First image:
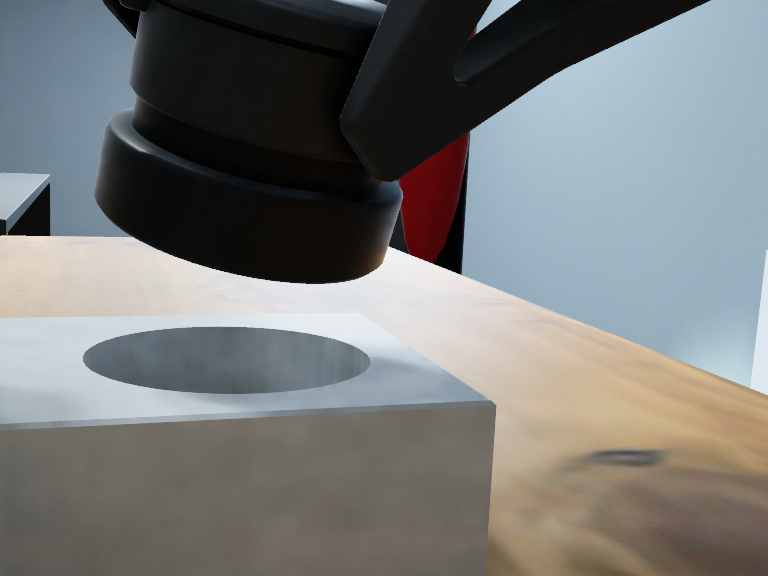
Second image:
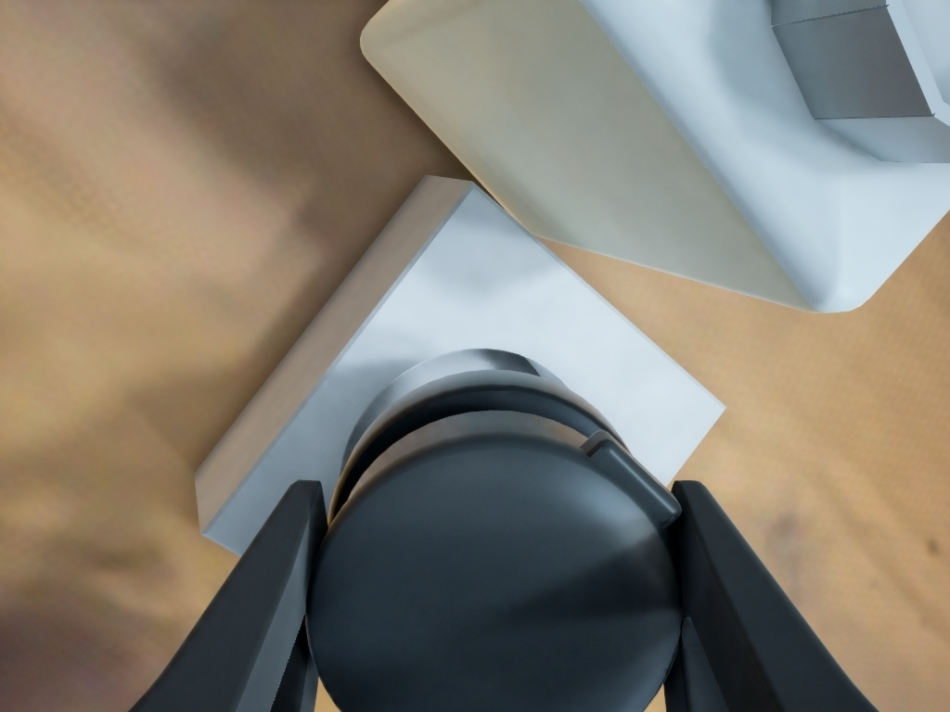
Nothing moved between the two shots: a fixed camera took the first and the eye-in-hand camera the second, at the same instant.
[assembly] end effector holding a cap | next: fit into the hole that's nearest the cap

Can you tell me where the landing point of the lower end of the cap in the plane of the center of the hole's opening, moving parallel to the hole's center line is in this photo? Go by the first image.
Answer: [239, 362]

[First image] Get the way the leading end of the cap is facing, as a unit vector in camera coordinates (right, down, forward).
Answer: [-0.26, 0.91, 0.34]

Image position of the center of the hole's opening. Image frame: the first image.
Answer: [229, 355]

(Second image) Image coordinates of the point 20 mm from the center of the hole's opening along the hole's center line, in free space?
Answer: [514, 521]

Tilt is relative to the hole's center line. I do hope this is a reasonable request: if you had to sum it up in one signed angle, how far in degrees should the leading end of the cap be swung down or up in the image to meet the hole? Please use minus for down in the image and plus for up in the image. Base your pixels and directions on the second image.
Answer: +3°

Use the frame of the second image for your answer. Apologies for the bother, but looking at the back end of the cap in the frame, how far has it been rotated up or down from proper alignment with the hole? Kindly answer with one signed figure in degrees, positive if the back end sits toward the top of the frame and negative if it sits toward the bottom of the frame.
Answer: +3°

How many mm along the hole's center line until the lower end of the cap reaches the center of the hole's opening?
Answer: 21.5 mm

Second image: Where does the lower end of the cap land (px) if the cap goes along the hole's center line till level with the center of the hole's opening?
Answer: [446, 462]

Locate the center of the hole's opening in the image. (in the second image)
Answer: [472, 475]

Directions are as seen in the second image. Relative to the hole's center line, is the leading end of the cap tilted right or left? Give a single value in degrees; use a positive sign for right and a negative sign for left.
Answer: +16

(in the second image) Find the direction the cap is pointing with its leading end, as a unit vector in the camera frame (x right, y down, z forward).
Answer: [-0.05, -0.19, 0.98]

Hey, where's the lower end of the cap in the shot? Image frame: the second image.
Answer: [489, 512]

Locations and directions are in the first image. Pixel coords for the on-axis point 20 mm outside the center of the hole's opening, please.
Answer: [232, 231]

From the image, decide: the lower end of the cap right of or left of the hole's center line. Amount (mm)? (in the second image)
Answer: left, 4.6 mm

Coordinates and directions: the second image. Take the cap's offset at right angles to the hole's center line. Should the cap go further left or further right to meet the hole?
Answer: right

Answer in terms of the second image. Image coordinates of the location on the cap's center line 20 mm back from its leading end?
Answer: [499, 570]

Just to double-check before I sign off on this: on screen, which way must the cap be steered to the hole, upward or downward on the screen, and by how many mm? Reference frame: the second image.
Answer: Downward, 2.9 mm

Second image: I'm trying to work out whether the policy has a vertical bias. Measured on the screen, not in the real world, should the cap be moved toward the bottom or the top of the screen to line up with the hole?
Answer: Bottom

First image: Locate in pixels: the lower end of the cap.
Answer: [242, 225]

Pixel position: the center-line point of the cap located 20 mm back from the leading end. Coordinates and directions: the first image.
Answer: [271, 97]
